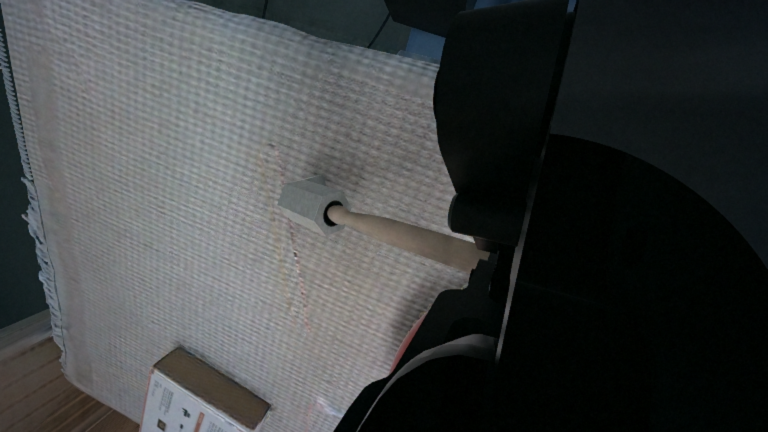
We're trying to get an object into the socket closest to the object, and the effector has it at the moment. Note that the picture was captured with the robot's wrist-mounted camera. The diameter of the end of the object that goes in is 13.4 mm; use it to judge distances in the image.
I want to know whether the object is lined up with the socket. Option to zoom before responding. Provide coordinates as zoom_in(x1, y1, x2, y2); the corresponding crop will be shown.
zoom_in(310, 150, 410, 250)
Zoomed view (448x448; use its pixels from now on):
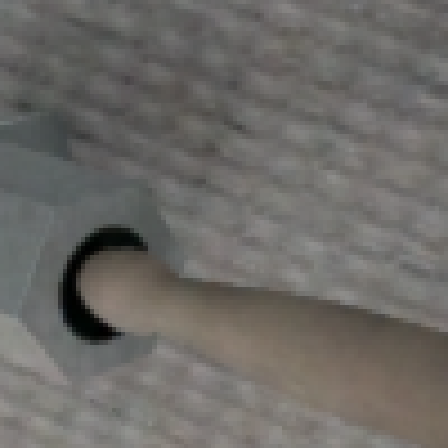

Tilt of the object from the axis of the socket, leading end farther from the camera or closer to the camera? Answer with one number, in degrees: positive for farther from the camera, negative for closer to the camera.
-1

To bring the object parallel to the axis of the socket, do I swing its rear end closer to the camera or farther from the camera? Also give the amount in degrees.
1° closer

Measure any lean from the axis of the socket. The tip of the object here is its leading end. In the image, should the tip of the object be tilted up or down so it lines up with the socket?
up

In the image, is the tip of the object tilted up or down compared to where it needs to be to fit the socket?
down

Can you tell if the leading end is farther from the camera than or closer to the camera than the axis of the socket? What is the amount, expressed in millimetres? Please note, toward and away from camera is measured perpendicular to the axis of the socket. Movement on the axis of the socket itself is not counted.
5.5 mm closer

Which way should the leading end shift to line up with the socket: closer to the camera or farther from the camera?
Farther

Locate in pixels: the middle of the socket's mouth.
(107, 285)

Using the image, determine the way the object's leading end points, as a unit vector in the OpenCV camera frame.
[-0.78, -0.23, 0.58]

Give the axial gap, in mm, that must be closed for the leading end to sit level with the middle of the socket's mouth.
0.8 mm

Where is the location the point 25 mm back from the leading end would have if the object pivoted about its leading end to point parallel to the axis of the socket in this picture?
(192, 314)

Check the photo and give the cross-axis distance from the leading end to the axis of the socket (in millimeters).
5.5

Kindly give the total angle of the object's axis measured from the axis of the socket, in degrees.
2
